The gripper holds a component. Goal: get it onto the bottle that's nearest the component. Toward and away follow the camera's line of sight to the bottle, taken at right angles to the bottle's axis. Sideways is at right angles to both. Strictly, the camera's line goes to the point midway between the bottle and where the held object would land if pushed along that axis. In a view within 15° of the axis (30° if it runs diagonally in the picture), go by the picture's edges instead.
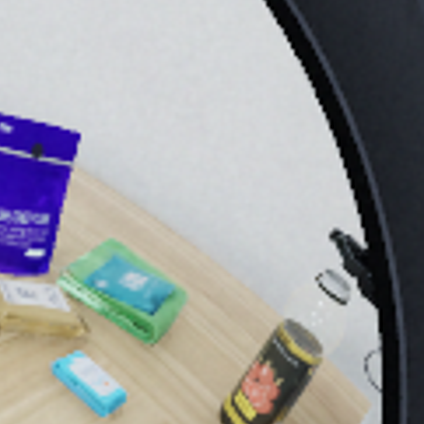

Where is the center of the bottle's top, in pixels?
(338, 279)
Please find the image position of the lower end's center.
(342, 258)
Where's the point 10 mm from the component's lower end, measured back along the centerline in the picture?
(349, 254)
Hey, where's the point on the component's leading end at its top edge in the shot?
(332, 239)
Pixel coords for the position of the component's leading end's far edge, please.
(340, 256)
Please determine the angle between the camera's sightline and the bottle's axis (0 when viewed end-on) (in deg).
73.1°
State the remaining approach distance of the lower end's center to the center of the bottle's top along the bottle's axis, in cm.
Hard to tell from this far: about 0.30 to 8.20 cm. A closer look would help.
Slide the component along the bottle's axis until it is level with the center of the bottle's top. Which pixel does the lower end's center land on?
(334, 273)
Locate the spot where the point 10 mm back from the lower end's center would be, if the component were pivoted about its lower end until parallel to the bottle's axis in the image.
(346, 250)
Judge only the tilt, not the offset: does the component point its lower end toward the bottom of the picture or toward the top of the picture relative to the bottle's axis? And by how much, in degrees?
up, 27.9°
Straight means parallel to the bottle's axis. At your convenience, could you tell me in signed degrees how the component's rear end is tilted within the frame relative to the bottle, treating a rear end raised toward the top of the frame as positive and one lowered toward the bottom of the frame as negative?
-27.9°
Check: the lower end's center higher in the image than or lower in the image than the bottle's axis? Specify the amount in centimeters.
Unclear from this view: somewhere between 1.50 cm higher and 0.00 cm. I'd look again from closer, or from another side.
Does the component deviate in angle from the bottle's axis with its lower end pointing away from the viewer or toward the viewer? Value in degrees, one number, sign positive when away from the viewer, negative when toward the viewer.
-15.8
